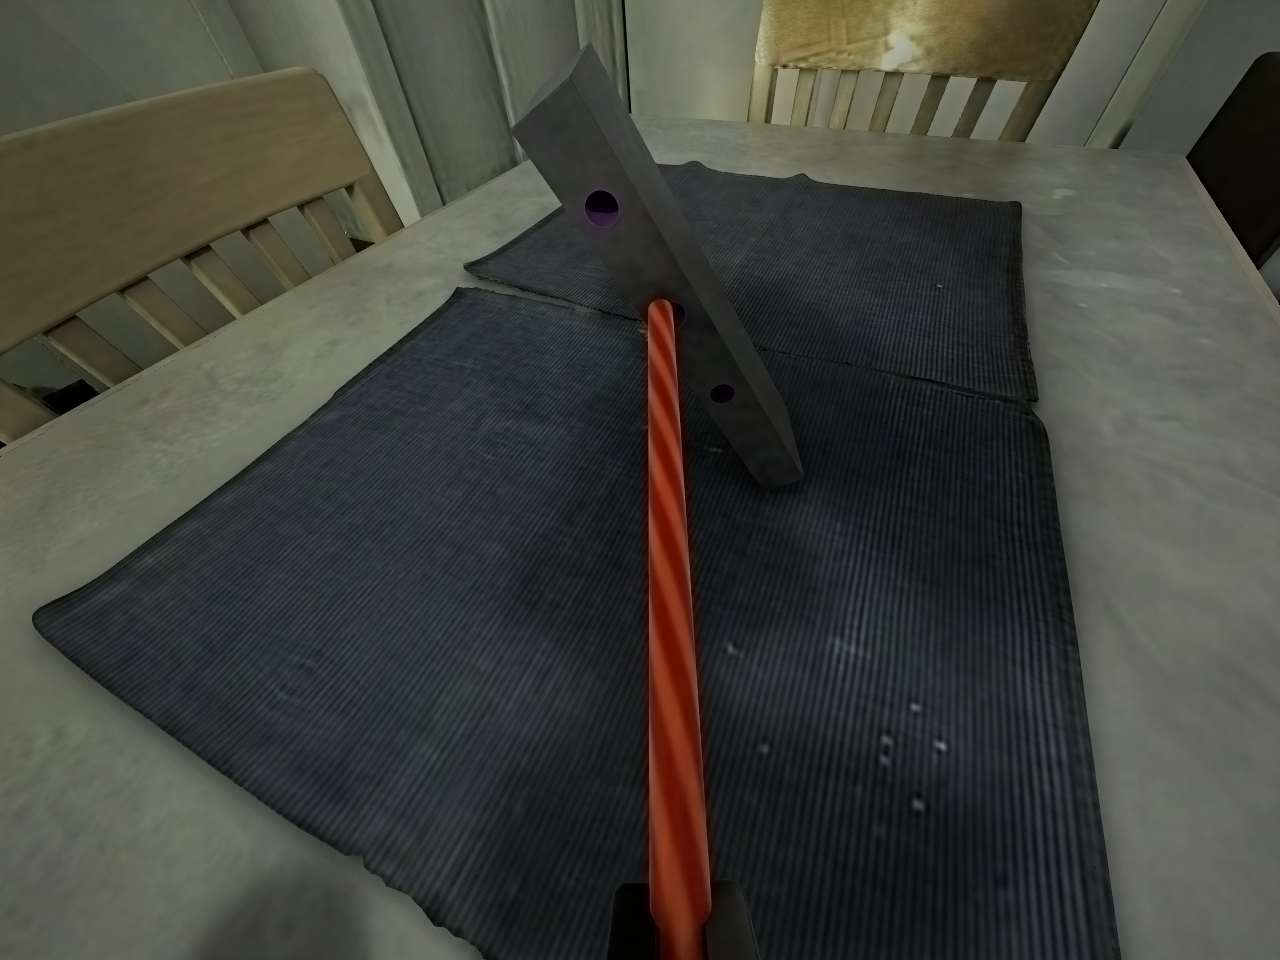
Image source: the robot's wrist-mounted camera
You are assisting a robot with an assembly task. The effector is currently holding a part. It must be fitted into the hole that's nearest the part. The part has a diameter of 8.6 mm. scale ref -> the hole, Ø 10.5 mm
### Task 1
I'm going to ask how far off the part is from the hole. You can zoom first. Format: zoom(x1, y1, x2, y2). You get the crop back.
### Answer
zoom(600, 240, 730, 370)
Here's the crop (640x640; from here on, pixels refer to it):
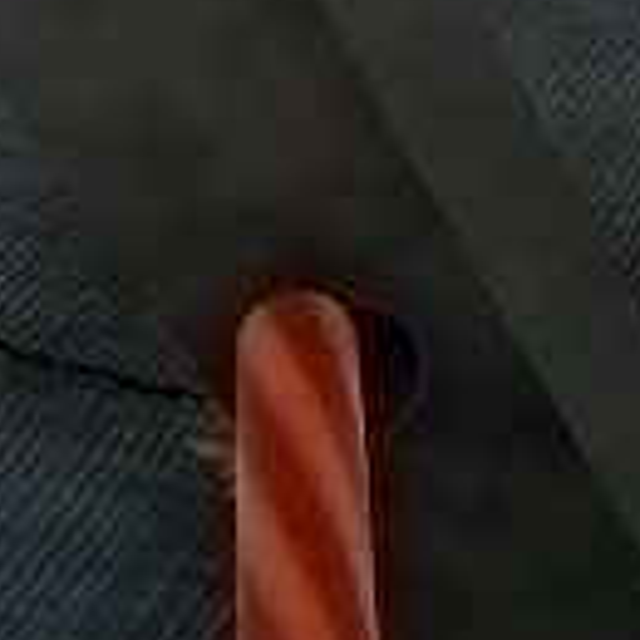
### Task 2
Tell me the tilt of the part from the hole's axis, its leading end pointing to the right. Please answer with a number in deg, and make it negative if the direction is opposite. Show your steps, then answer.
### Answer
Leading end at (297, 343)
20 mm back along its center line: (303, 505)
If it were straight, that would be at (296, 505)
The difference has a component of 6.2 px to the right
At about 15.18 px/mm, that's 6.2 / 15.18 = 0.4 mm
Its back end leans asin(0.4 / 20) = 1° that way, so its leading end points to the left
Answer: -1
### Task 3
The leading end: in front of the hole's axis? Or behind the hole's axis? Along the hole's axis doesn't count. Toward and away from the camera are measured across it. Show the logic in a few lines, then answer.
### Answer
Leading end at (297, 343), hole at (351, 374)
Gap along the axis ≈ 7.4 mm
Pushed straight in, it lands at (297, 289)
Its miss has a component of 86.6 px toward the viewer
Scale that way ≈ 12.35 px/mm
Offset = 86.6 / 12.35 = 7.0 mm
Answer: In front
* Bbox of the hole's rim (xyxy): [282, 309, 421, 436]
